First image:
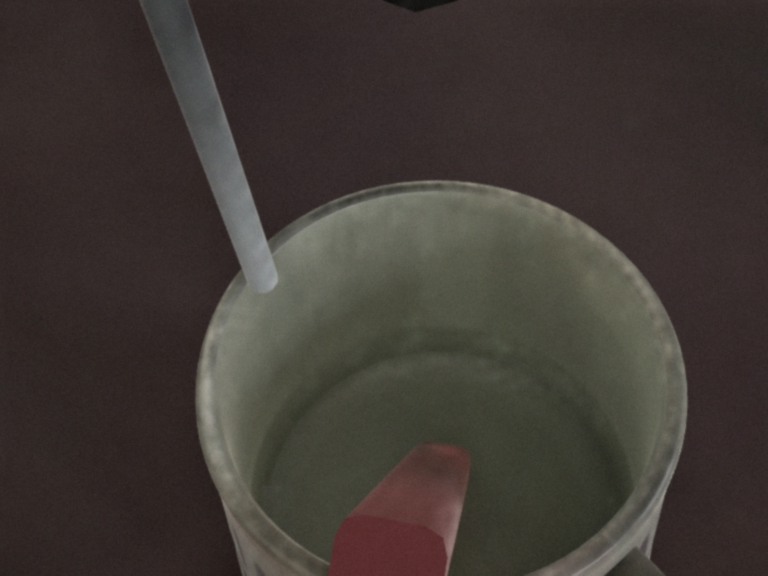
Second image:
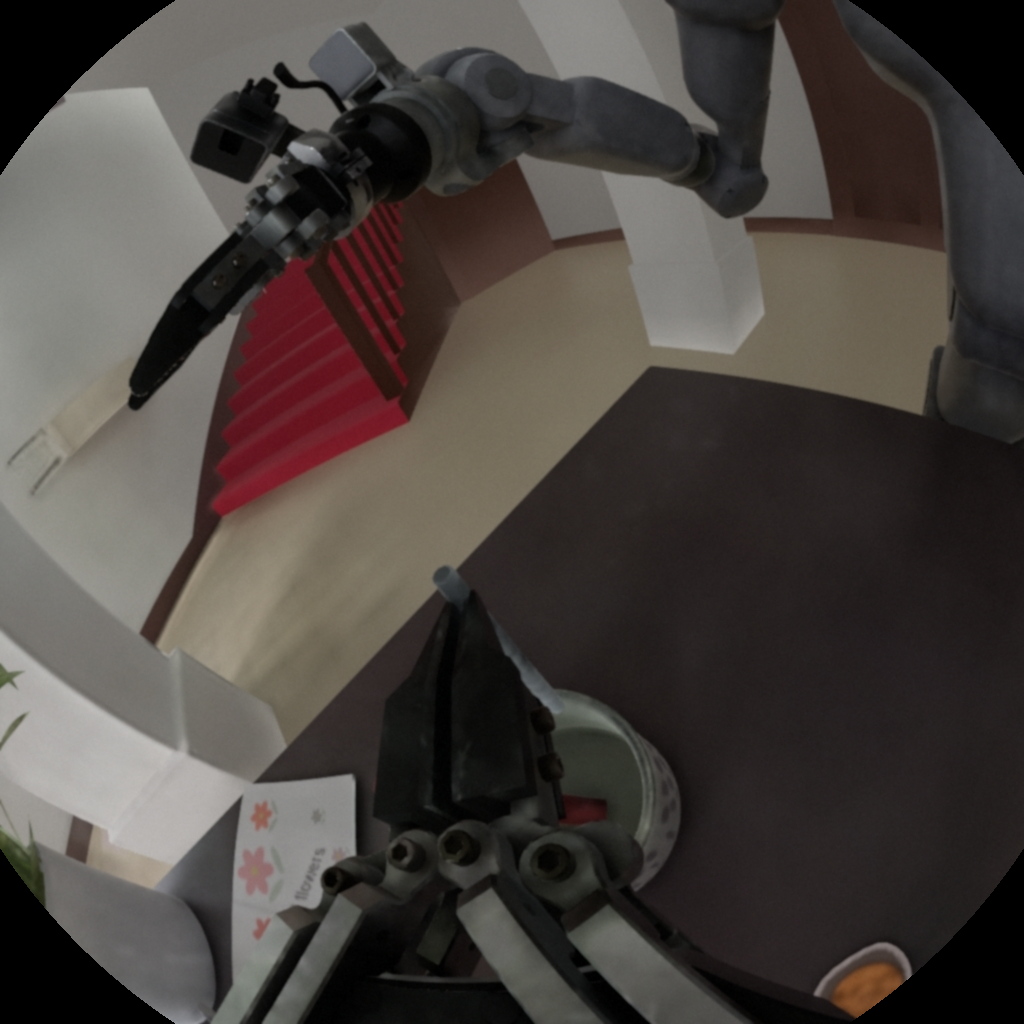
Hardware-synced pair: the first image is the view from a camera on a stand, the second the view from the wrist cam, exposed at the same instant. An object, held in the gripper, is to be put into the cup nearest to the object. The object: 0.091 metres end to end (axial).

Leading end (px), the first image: (263, 282)
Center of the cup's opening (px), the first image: (437, 360)
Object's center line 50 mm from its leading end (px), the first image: (201, 106)
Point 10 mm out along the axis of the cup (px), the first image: (436, 333)
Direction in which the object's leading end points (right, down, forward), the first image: [0.09, 0.56, 0.82]
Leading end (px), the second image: (558, 707)
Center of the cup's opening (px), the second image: (527, 798)
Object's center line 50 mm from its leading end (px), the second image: (508, 652)
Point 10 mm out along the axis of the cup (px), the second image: (518, 795)
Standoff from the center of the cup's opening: 4 mm
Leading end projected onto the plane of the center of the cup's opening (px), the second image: (561, 710)
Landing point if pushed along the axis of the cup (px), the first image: (267, 294)
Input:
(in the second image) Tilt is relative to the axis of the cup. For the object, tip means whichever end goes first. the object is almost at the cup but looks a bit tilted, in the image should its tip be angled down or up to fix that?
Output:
its tip should be angled up.
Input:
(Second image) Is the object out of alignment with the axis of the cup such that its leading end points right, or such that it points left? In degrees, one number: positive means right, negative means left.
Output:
1
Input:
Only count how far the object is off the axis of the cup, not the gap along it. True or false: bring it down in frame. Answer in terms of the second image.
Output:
True
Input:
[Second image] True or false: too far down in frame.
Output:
False
